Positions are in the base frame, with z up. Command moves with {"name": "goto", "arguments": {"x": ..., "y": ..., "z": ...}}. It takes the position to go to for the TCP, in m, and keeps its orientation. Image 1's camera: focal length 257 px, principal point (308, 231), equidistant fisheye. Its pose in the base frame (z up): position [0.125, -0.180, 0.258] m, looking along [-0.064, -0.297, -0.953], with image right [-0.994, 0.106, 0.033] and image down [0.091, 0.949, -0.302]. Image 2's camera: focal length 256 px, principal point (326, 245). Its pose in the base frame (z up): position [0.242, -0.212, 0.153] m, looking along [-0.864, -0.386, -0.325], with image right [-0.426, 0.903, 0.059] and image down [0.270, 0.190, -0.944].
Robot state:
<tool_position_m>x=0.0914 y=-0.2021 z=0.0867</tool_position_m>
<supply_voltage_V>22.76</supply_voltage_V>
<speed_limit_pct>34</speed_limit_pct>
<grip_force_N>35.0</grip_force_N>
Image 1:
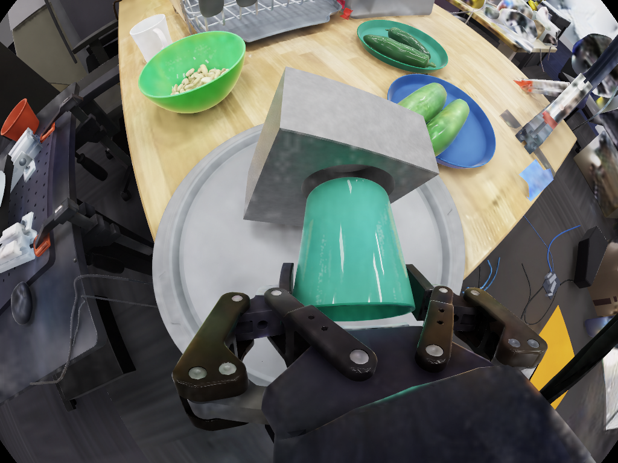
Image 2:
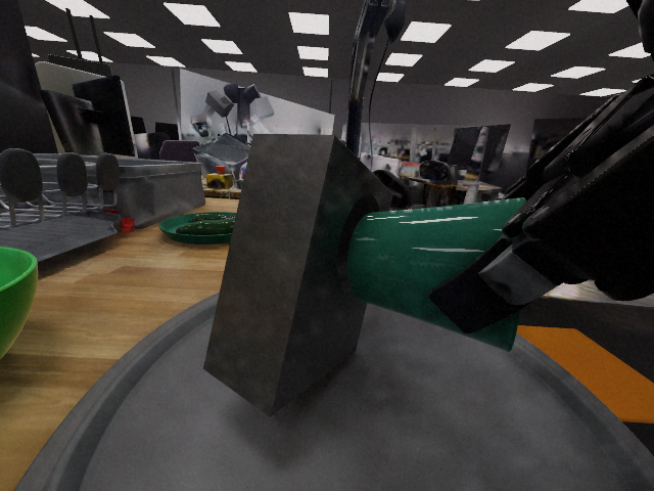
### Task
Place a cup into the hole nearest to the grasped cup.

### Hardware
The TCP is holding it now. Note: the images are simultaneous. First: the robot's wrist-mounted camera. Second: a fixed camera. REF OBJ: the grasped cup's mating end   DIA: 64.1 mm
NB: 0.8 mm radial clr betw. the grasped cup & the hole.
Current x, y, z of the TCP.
x=0.0914 y=-0.2021 z=0.0867
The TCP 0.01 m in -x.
{"name": "goto", "arguments": {"x": 0.0814, "y": -0.2021, "z": 0.0867}}
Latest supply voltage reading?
22.76 V
